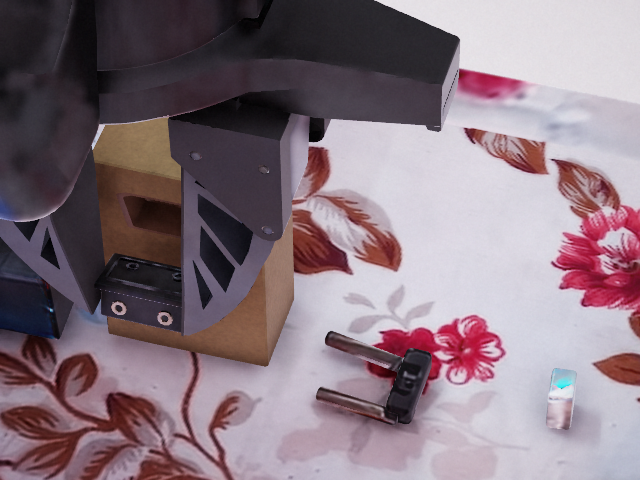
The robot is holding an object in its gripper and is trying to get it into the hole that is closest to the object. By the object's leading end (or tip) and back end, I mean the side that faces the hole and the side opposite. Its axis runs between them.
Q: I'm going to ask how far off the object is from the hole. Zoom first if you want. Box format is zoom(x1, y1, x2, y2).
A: zoom(60, 180, 300, 420)
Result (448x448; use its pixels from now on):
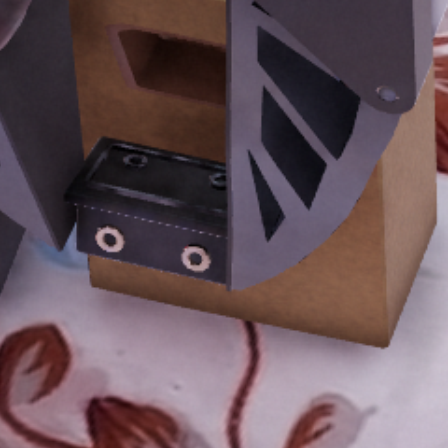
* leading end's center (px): [190, 183]
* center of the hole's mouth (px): [214, 74]
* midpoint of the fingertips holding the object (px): [175, 208]
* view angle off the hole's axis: 51°
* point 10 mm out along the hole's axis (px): [189, 128]
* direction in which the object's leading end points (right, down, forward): [0.27, -0.50, 0.82]
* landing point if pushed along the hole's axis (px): [214, 130]
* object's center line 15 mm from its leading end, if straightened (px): [153, 266]
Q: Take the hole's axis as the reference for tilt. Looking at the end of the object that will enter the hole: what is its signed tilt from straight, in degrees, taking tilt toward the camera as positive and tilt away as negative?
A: -15°
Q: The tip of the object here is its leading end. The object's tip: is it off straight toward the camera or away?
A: Away, by 15°.
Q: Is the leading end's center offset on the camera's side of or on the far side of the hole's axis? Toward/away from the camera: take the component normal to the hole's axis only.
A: far side
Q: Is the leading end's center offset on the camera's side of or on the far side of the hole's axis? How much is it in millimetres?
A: far side, 10.9 mm
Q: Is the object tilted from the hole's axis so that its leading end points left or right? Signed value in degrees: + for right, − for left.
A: 5
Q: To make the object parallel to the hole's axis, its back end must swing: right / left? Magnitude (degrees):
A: right, 5°
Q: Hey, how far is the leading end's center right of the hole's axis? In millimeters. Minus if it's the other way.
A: 3.1
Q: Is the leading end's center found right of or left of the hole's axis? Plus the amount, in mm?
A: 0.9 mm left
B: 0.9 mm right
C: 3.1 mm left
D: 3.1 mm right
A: D
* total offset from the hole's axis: 11.3 mm
